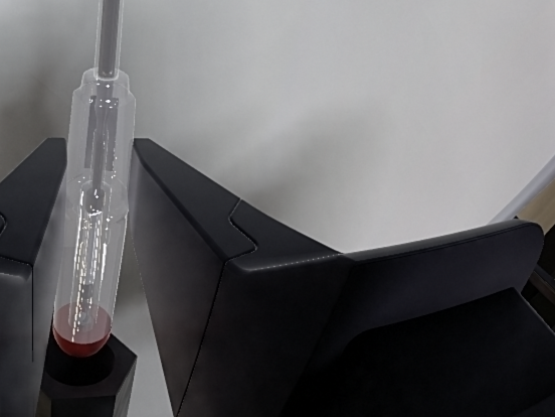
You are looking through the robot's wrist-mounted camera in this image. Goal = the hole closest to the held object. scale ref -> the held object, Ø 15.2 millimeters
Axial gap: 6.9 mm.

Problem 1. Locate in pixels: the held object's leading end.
(80, 341)
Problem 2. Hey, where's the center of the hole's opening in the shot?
(78, 359)
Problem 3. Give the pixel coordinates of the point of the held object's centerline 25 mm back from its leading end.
(87, 278)
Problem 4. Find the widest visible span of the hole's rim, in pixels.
73
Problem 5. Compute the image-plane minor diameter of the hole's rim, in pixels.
51
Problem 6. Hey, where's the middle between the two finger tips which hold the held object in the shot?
(89, 161)
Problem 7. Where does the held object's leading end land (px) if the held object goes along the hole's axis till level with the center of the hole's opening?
(78, 358)
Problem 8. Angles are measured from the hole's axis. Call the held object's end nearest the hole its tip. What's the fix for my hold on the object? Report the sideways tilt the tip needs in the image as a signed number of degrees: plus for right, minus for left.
2°
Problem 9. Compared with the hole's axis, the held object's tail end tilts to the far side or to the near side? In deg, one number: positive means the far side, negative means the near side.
-5
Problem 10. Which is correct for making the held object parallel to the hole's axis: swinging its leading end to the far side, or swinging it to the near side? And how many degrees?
5 deg to the near side
